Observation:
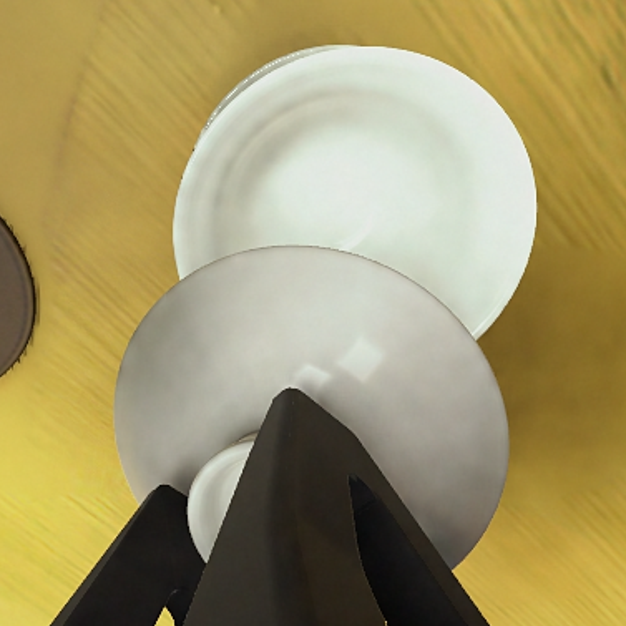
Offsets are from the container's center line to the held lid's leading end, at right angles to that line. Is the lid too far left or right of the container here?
left
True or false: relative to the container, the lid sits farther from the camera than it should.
True
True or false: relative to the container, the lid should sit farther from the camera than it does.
False
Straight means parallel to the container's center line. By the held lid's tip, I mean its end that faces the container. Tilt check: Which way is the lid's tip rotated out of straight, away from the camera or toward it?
The tip is rotated 13° away from the camera.
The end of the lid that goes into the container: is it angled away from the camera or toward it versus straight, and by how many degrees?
Away from the camera, 13°
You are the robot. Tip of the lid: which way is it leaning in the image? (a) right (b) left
a
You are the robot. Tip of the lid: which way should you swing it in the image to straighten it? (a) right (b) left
b
